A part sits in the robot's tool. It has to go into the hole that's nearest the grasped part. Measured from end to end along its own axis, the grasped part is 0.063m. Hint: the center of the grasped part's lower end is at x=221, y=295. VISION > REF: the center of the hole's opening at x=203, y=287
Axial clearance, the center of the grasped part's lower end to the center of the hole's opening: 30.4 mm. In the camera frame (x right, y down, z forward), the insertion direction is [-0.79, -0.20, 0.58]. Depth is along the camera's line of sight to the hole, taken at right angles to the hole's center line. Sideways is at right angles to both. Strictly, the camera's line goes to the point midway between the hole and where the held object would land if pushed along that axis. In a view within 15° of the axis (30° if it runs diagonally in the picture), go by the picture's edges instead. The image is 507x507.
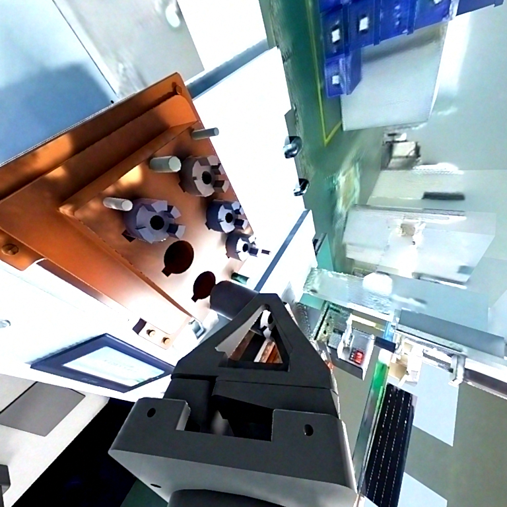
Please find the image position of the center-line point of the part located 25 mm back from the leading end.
x=243, y=305
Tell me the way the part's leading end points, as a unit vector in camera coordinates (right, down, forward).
[-0.79, -0.20, 0.58]
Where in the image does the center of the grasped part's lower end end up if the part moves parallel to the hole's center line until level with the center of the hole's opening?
x=198, y=285
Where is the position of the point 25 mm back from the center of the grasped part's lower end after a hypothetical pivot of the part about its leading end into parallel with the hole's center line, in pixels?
x=243, y=305
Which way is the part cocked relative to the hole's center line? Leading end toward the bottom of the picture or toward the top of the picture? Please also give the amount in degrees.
0°
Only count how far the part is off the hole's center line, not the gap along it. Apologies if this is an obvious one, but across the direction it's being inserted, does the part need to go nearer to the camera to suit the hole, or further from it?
further
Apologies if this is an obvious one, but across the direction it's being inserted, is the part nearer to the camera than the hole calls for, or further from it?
nearer
